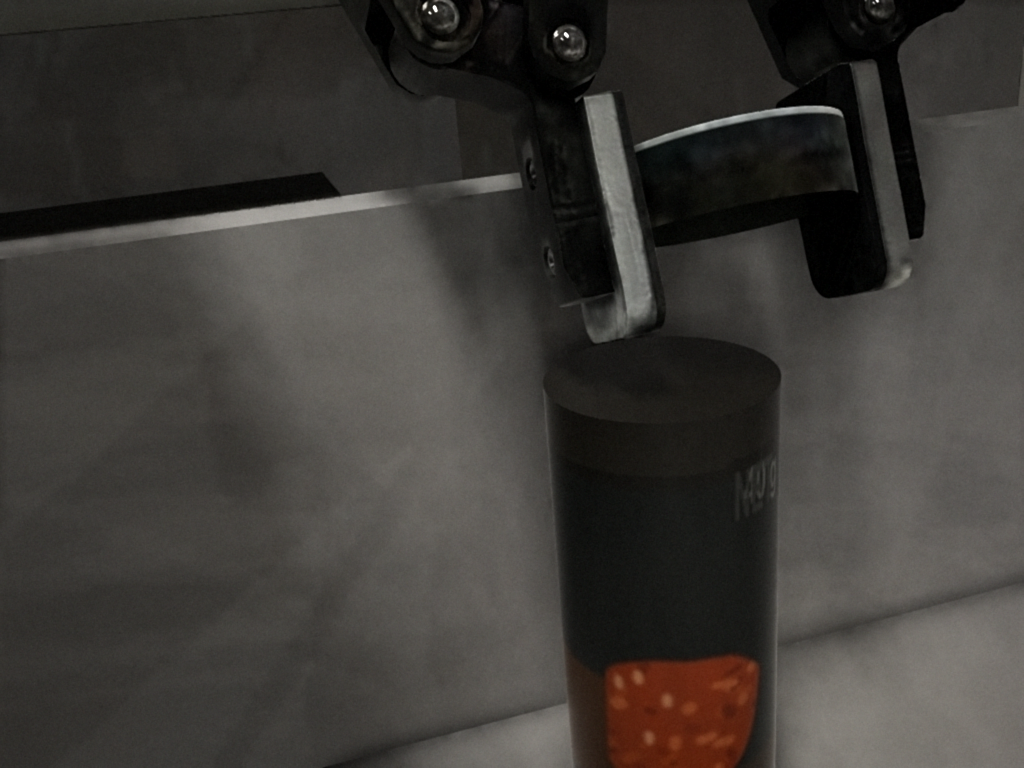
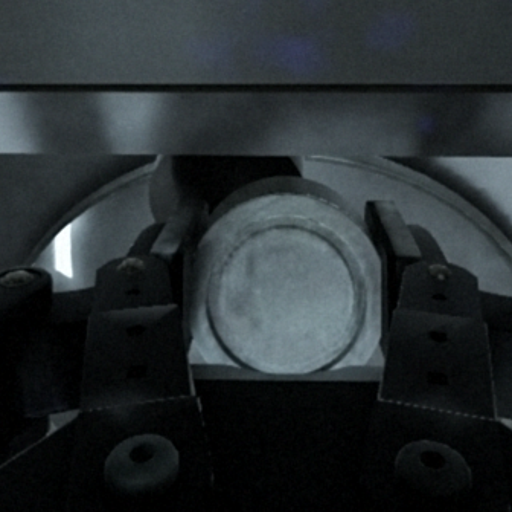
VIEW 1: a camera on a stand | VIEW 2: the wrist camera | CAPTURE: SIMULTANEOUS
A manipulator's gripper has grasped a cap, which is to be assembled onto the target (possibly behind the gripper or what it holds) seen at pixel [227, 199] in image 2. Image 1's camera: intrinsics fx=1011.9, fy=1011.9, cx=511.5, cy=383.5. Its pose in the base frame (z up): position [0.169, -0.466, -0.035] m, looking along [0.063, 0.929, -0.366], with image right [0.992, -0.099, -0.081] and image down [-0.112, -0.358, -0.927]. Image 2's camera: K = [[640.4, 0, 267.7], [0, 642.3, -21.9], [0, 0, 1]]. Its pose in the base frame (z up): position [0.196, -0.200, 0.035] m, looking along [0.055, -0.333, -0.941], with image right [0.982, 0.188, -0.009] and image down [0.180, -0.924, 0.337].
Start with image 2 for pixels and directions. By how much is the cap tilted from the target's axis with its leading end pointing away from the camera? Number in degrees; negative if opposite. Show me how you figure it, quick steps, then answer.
Leading end at [285, 270]
10 mm back along its center line: [285, 290]
If it were straight, that would be at [286, 308]
The difference has a component of 14.4 px toward the camera
At about 3.85 px/mm, that's 14.4 / 3.85 = 3.7 mm
Its back end leans asin(3.7 / 10) = 22° that way, so its leading end points away from the camera
Final answer: 22

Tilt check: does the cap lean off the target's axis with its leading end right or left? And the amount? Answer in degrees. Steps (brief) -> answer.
Leading end at [285, 270]
10 mm back along its center line: [285, 290]
If it were straight, that would be at [286, 308]
The difference has a component of 1.1 px left
At about 4.95 px/mm, that's 1.1 / 4.95 = 0.2 mm
Its back end leans asin(0.2 / 10) = 1° that way, so its leading end points right
Final answer: Right, 1 degree

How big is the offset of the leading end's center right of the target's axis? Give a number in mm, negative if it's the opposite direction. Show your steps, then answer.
Leading end at [285, 270], target at [227, 199]
Gap along the axis ≈ 24.2 mm
Pushed straight on, it lands at [283, 196]
Its miss has a component of 55.8 px right
Scale that way ≈ 3.95 px/mm
Offset = 55.8 / 3.95 = 14.1 mm
Final answer: 14.1

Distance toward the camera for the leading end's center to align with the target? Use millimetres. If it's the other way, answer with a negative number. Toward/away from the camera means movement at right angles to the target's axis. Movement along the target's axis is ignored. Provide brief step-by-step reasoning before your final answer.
Image 2: leading end at [285, 270], target at [227, 199]
Image 1: leading end at [732, 222], target at [660, 375]
Let g be the gap along the axis, d the offset away from image 2's camera, and s the offset to the right in image 2
s ≈ 14.1 mm
In image 2 it looks 13.3 mm out along the axis: 0.63 g + 0.78 d - 0.05 s = 13.3
In image 1 it looks 25.0 mm out along the axis: 0.93 g - 0.34 d + 0.13 s = 25.0
Solving: g = 24.3 mm, d = -1.7 mm
Final answer: -1.7

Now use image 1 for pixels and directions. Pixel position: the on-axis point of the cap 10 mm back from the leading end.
[720, 163]

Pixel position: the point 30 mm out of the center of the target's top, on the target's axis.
[654, 200]

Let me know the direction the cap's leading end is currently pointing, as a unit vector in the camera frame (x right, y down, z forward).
[0.19, 0.98, 0.00]

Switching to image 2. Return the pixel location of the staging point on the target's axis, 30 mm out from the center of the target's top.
[218, 294]

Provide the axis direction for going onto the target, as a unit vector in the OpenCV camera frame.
[0.01, -0.34, 0.94]

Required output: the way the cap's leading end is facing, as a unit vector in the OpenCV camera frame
[0.01, 0.04, 1.00]

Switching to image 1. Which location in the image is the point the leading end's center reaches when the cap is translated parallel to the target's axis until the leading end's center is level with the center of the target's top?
[732, 359]

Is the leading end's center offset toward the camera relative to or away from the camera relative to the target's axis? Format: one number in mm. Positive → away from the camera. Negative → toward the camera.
7.1

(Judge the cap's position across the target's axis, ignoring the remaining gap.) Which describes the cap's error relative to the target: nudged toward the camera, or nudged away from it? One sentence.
It's nudged away from the camera.

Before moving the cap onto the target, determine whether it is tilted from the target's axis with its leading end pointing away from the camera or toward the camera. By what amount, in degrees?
Toward, 20 degrees

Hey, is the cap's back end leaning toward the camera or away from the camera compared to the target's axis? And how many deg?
Away, 20 degrees
